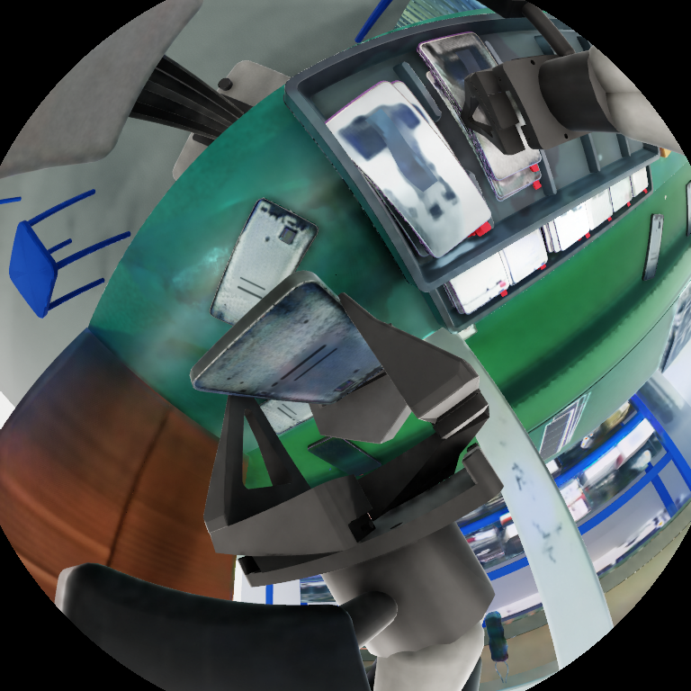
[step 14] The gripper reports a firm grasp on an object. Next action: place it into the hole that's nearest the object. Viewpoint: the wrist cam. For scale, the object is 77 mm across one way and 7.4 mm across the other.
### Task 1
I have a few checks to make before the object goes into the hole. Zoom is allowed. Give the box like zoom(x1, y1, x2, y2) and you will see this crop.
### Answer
zoom(150, 230, 420, 500)
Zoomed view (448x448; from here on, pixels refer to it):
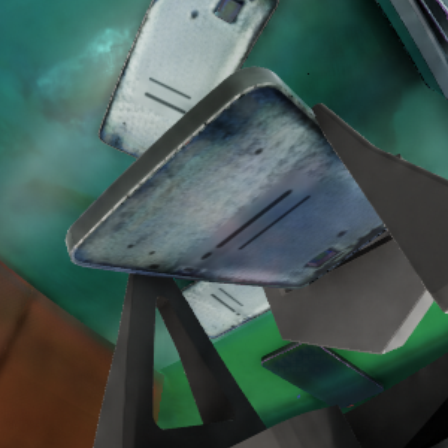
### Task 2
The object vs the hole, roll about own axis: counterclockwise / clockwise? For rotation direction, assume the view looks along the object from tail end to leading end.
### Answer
counterclockwise
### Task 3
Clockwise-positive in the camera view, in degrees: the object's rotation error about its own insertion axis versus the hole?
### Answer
-8°
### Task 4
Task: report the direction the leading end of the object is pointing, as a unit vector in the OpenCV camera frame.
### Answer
[0.37, 0.23, 0.90]
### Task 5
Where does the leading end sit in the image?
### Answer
(352, 247)
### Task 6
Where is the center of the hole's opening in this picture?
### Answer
(338, 256)
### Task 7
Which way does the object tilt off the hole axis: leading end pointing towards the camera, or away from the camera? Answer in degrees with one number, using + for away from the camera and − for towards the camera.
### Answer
1
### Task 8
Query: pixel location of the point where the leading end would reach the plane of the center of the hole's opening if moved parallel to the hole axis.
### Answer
(359, 250)
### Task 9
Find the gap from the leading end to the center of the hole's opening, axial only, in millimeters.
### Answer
13.6 mm
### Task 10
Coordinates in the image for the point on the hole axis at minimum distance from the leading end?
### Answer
(329, 253)
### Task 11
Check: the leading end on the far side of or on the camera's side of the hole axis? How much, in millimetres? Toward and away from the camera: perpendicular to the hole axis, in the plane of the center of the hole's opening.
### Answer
camera's side, 12.0 mm
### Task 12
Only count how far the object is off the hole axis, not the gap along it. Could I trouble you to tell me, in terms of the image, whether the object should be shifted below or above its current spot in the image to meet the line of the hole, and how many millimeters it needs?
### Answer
Below, 7.1 mm
